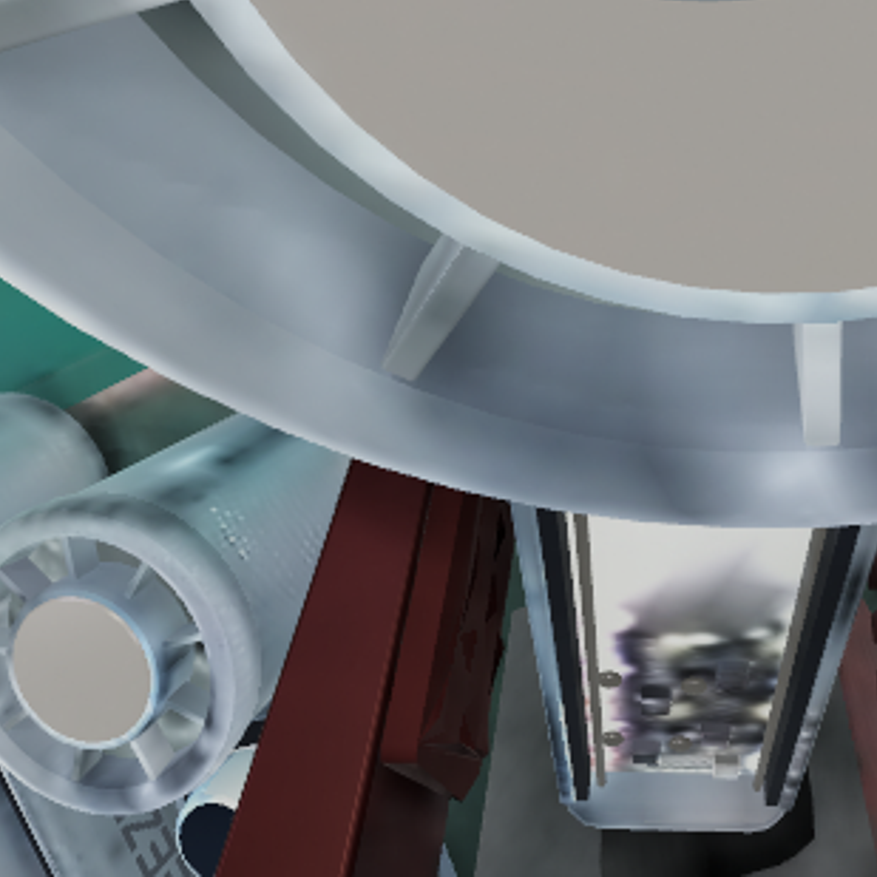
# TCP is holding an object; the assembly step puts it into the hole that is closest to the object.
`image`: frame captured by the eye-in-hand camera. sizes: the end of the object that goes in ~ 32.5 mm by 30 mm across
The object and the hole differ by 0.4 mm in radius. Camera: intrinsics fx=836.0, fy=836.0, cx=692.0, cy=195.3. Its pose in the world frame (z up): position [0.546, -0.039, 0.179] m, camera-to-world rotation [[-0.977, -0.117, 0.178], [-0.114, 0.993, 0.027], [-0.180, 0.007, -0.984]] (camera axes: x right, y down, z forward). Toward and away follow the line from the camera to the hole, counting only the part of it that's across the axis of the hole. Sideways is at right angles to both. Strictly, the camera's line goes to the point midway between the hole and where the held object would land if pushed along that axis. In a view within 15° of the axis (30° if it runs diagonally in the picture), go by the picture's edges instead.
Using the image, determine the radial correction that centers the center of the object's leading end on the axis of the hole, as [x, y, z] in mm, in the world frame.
[-0.2, 1.8, 2.6]
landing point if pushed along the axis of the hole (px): (701, 719)
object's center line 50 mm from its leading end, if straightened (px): (488, 474)
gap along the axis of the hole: 8 mm
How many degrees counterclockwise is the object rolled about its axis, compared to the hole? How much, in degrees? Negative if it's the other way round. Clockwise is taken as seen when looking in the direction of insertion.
-5
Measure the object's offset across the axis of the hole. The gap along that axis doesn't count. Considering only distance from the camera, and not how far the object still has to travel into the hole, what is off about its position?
It is too far from the camera
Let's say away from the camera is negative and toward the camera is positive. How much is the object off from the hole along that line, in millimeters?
-2 mm
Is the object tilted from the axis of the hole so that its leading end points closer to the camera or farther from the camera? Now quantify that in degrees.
farther, 23°
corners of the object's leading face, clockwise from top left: (585, 578), (776, 583), (794, 835), (556, 829)
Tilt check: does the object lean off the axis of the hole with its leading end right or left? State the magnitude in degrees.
left, 16°
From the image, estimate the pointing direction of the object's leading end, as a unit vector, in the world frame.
[0.05, 0.80, -0.59]
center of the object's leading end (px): (678, 693)
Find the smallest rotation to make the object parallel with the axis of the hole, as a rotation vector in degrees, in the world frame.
[0, 17, 23]
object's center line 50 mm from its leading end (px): (692, 491)
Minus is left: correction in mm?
-2 mm
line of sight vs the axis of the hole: 35°
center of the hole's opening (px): (698, 744)
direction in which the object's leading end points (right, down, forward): [-0.04, 0.79, 0.61]
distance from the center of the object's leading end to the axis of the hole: 3 mm
